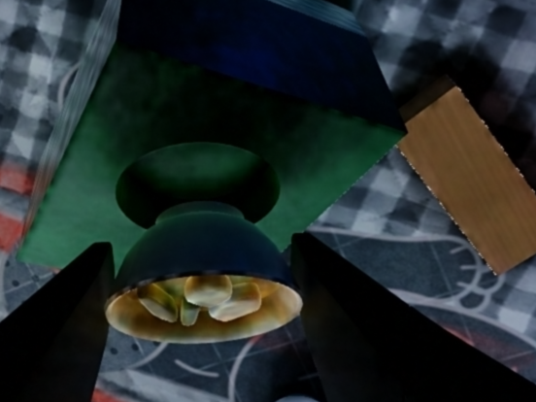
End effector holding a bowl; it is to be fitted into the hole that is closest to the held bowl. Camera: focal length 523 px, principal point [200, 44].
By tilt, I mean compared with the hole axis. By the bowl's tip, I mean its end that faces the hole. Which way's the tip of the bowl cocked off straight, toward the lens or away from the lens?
Toward
